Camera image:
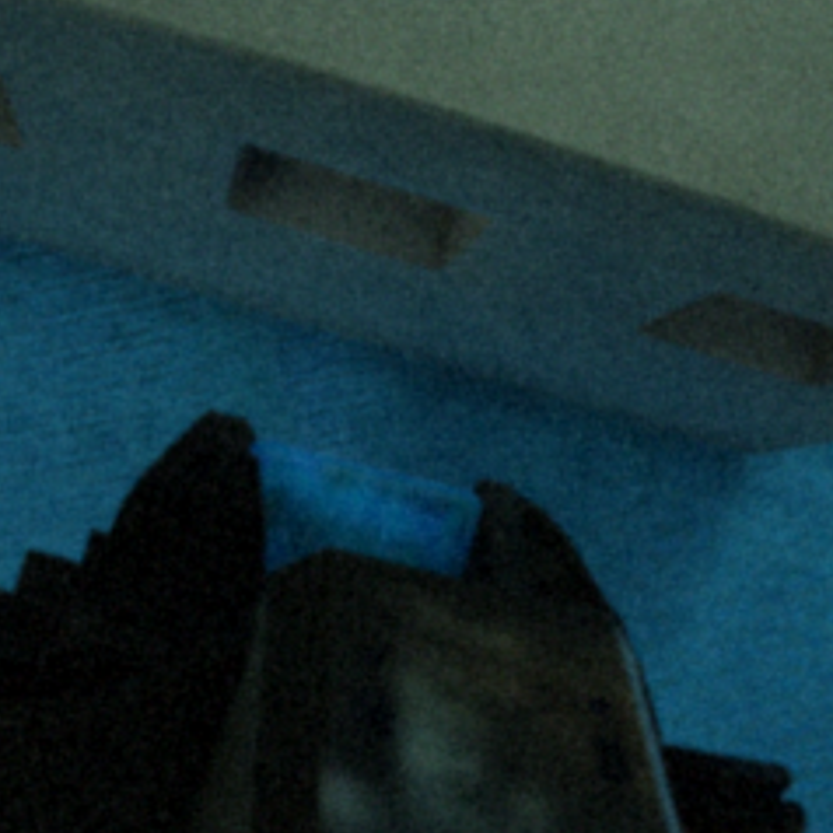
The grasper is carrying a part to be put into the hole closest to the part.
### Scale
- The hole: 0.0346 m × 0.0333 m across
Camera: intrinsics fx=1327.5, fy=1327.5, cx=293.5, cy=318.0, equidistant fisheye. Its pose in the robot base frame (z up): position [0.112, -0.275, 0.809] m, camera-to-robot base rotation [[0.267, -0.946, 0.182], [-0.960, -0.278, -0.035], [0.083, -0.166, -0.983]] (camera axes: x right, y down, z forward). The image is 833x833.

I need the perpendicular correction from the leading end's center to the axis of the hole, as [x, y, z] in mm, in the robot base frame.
[0.0, 8.0, -10.4]
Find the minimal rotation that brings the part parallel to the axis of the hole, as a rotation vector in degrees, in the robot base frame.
[0, 6, -1]
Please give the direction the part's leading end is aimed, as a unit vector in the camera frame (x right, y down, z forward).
[0.26, -0.96, 0.08]
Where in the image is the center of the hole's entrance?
(348, 212)
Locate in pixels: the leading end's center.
(351, 460)
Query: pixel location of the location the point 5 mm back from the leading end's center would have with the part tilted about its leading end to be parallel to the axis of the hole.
(340, 499)
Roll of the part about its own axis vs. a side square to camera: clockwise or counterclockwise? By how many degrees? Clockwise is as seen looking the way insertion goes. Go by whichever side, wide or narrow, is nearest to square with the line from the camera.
10° clockwise
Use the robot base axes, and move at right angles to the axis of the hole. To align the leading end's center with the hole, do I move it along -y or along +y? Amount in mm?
8 mm +y
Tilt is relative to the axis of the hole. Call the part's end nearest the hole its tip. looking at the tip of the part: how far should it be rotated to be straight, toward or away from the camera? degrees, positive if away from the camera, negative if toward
+6°
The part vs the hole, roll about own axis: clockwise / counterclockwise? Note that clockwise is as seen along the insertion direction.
clockwise
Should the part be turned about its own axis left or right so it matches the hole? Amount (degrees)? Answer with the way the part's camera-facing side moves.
3° left
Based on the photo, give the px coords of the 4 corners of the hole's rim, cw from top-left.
(238, 140), (496, 218), (439, 272), (224, 208)
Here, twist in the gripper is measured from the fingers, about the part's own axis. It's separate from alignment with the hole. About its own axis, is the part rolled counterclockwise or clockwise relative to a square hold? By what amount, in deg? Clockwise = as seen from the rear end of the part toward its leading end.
1° clockwise
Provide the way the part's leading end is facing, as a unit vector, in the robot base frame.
[0.99, 0.02, 0.10]
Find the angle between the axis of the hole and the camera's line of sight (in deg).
74
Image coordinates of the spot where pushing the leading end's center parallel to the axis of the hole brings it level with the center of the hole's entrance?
(418, 210)
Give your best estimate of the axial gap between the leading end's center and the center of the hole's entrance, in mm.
33
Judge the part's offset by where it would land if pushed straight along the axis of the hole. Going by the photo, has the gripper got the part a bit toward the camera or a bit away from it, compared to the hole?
A bit toward the camera, 10 mm.
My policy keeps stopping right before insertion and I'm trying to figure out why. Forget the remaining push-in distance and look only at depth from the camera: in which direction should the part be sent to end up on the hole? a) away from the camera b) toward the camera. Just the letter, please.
a
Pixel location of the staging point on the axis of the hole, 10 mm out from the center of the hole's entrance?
(329, 282)
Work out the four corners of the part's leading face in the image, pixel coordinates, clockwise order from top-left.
(232, 427), (431, 480), (489, 497), (253, 436)
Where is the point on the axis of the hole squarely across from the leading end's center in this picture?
(283, 448)
